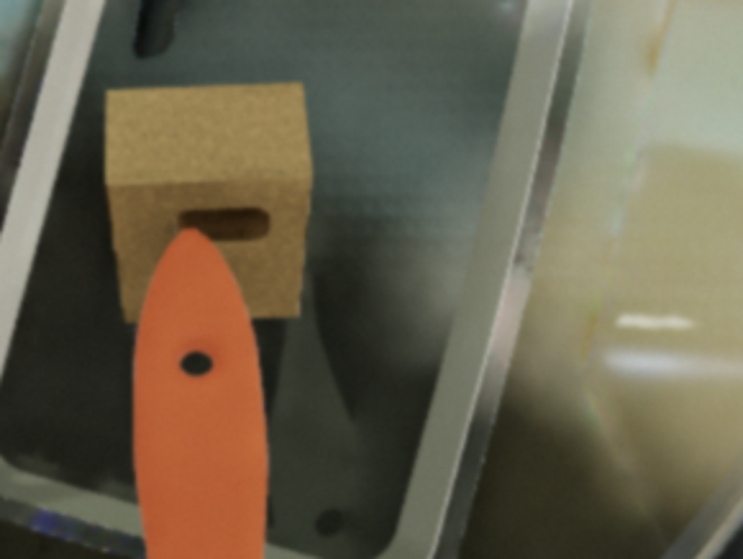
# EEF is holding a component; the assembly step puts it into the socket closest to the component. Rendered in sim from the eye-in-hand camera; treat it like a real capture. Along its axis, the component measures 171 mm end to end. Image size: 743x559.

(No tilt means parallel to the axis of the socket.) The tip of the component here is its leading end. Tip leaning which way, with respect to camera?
Toward the camera.
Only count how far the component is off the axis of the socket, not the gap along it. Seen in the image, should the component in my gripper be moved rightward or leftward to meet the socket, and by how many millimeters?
Rightward, 6.1 mm
